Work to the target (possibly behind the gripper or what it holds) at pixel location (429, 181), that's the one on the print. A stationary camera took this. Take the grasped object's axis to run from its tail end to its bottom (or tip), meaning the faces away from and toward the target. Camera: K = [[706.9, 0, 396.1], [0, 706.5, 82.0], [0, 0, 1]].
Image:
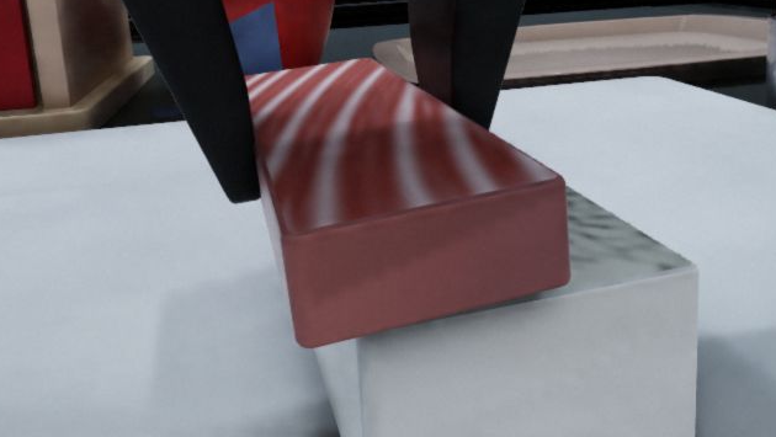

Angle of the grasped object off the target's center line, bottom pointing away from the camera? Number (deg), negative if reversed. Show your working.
If it were straight, the grasped object would be seen about 71° from end-on
It's seen about 70° from end-on
Its tail end leans 71 - 70 = 1° toward the camera, so its bottom points away from the camera
So: 1
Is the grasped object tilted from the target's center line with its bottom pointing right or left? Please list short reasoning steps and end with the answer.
Bottom at [354, 187]
10 mm back along its center line: [345, 116]
If it were straight, that would be at [349, 115]
The difference has a component of 4.0 px left
At about 7.56 px/mm, that's 4.0 / 7.56 = 0.5 mm
Its tail end leans asin(0.5 / 10) = 3° that way, so its bottom points right
So: Right
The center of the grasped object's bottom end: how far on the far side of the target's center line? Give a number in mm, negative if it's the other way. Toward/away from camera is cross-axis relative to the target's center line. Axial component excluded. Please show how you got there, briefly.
Bottom at [354, 187], target at [429, 181]
Gap along the axis ≈ 1.5 mm
Pushed straight on, it lands at [355, 198]
Its miss has a component of 13.0 px toward the camera
Scale that way ≈ 2.4 px/mm
Offset = 13.0 / 2.4 = 5.4 mm
So: -5.4
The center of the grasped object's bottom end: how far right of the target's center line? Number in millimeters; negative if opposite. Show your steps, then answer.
Bottom at [354, 187], target at [429, 181]
Gap along the axis ≈ 1.5 mm
Pushed straight on, it lands at [355, 198]
Its miss has a component of 75.0 px left
Scale that way ≈ 7.17 px/mm
Offset = 75.0 / 7.17 = 10.5 mm
So: -10.5
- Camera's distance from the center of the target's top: 10.2 cm
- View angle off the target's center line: 71°
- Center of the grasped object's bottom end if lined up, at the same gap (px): [428, 170]
